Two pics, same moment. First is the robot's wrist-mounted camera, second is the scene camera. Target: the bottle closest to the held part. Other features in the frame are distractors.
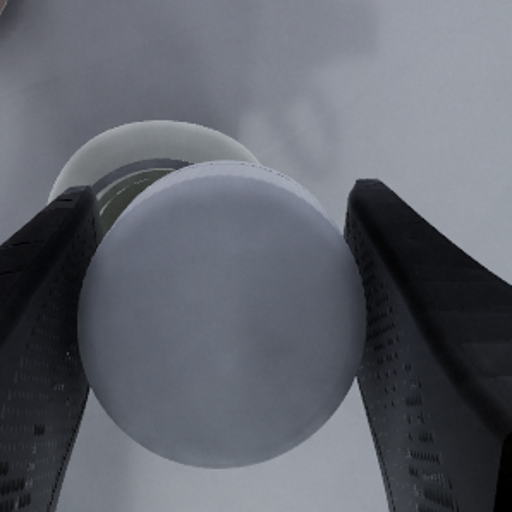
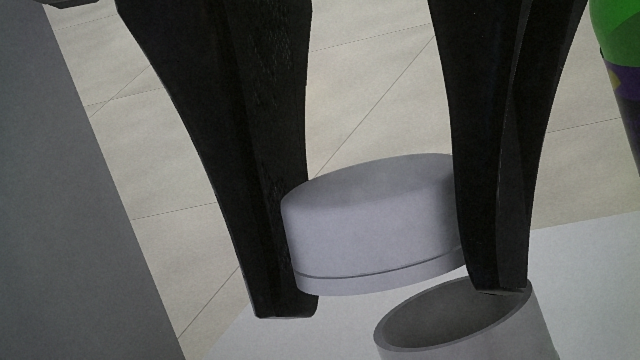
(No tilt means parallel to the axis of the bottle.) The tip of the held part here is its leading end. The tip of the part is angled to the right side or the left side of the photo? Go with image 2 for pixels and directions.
It is angled to the left side.

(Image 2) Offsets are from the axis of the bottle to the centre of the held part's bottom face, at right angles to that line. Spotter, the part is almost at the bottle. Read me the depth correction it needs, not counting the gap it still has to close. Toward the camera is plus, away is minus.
+6.9 mm

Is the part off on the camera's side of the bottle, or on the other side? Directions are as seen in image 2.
the other side

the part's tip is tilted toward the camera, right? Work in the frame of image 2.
yes

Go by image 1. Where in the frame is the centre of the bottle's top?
[159, 258]

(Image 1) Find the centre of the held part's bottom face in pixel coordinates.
[225, 288]

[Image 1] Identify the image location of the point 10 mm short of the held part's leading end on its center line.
[224, 307]

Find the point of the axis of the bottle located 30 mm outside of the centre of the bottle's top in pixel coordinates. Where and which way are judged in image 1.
[155, 282]

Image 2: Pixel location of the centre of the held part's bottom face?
[390, 262]

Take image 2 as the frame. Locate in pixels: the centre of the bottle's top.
[452, 310]

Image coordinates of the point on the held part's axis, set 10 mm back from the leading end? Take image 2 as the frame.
[380, 215]

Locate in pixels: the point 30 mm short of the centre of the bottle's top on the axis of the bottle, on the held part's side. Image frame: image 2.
[403, 175]

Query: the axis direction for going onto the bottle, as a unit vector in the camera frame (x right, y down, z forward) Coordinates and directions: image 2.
[0.33, 0.90, 0.29]

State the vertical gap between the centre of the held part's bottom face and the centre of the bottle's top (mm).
11.4

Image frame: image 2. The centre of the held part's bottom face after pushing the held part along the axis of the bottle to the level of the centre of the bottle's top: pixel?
[409, 312]

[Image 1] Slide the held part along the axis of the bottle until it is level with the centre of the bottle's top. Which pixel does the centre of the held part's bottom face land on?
[220, 278]
